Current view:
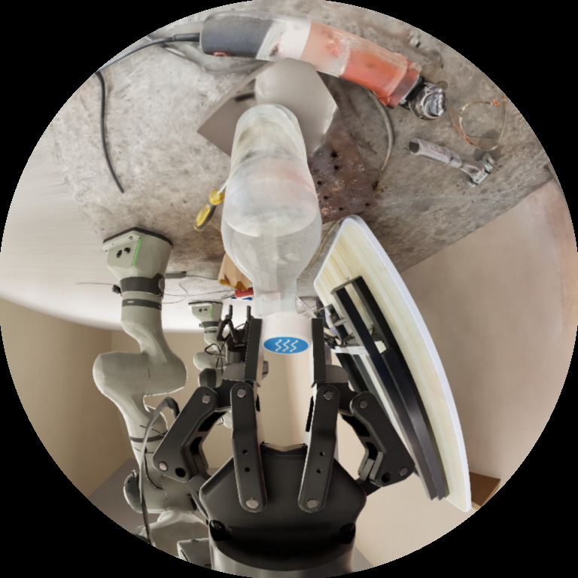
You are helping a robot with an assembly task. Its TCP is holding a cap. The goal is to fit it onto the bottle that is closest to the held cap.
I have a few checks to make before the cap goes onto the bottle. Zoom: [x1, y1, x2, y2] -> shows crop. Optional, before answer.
[250, 260, 360, 370]
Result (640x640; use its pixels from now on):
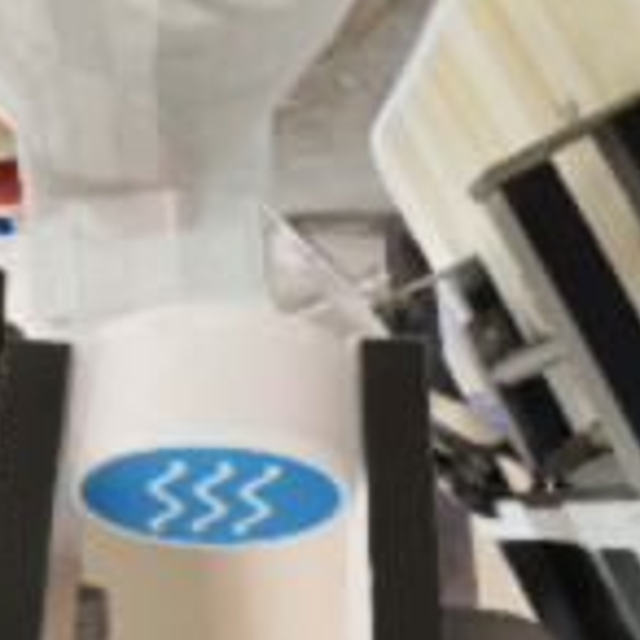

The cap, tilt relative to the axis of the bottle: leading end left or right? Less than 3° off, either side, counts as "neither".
Right

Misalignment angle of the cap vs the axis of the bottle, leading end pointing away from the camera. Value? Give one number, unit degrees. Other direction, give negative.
+23
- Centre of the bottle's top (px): (156, 316)
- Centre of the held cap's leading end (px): (215, 380)
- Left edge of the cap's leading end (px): (68, 377)
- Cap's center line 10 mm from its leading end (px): (212, 464)
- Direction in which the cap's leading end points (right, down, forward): [0.02, -0.78, 0.62]
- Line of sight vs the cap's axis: 62°
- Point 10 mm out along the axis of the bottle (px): (164, 410)
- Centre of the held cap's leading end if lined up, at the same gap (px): (162, 381)
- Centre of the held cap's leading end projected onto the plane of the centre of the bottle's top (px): (209, 317)
